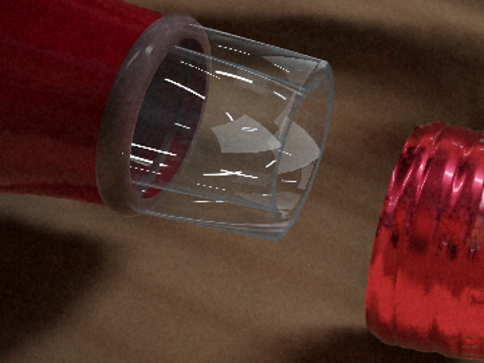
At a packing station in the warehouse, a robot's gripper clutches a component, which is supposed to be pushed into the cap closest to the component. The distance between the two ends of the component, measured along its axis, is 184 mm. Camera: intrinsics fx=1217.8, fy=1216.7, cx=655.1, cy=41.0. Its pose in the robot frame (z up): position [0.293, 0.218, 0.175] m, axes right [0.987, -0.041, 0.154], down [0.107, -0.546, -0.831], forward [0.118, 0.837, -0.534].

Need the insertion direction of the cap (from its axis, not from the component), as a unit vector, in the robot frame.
[0.99, -0.16, -0.01]

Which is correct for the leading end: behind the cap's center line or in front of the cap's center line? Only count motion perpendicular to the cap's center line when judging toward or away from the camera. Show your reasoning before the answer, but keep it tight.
Leading end at (301, 150), cap at (399, 227)
Gap along the axis ≈ 16.0 mm
Pushed straight in, it lands at (419, 174)
Its miss has a component of 8.1 px away from the viewer
Scale that way ≈ 1.4 px/mm
Offset = 8.1 / 1.4 = 5.8 mm
=> behind

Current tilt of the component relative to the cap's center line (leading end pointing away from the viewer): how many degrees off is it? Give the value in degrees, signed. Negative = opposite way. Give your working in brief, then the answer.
Leading end at (301, 150)
30 mm back along its center line: (80, 95)
If it were straight, that would be at (79, 104)
The difference has a component of 2.2 px toward the viewer
At about 3.47 px/mm, that's 2.2 / 3.47 = 0.6 mm
Its tail end leans asin(0.6 / 30) = 1° that way, so its leading end points away from the viewer
=> 1

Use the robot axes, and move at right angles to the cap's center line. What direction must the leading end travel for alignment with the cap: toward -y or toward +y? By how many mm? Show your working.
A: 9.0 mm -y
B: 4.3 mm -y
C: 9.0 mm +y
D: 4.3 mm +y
Move toward the bottom of the picture ≈ 7.1 mm, along [-0.11, -0.66, -0.74]
Move away from the viewer ≈ -5.8 mm, along [0.11, 0.74, -0.67]
y: 7.1 × -0.66 + -5.8 × 0.74 = -9.0 mm
=> A

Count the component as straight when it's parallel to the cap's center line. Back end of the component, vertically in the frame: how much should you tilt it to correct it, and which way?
2°, down

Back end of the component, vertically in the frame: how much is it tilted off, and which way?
2°, up

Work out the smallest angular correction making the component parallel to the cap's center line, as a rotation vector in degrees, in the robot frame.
[0, -2, 1]

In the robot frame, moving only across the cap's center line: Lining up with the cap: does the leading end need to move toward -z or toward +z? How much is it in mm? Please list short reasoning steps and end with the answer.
Move toward the bottom of the picture ≈ 7.1 mm, along [-0.11, -0.66, -0.74]
Move away from the viewer ≈ -5.8 mm, along [0.11, 0.74, -0.67]
z: 7.1 × -0.74 + -5.8 × -0.67 = -1.4 mm
=> -z, 1.4 mm
